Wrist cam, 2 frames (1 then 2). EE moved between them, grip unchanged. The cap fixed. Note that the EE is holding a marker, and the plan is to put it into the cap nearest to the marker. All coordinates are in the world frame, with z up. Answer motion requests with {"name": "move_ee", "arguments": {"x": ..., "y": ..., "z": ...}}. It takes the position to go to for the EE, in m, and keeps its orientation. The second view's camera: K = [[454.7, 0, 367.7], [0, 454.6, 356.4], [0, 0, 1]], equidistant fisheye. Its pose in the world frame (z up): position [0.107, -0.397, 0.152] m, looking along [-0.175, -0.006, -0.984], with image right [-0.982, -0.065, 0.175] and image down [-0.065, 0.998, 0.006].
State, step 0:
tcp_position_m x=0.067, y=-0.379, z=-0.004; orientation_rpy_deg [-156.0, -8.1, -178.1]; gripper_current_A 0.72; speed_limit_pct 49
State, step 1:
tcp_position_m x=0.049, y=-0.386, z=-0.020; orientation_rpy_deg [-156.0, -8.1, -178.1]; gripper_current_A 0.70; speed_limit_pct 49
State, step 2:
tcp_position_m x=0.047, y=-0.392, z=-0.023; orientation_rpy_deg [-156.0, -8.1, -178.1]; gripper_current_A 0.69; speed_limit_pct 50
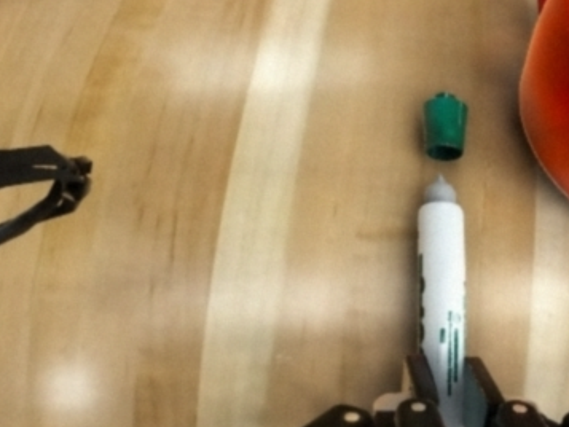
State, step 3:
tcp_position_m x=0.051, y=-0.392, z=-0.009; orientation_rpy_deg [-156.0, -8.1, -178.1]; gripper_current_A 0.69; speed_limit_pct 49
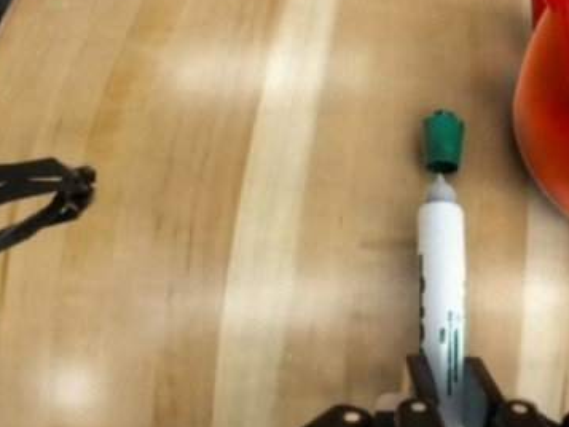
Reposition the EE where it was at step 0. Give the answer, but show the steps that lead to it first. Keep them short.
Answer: Now at x=0.051, y=-0.392, z=-0.009
Move by x=0.016, y=0.013, z=0.005
x: 0.051 + 0.016 = 0.067
y: -0.392 + 0.013 = -0.379
z: -0.009 + 0.005 = -0.004
=> {"name": "move_ee", "arguments": {"x": 0.067, "y": -0.379, "z": -0.004}}
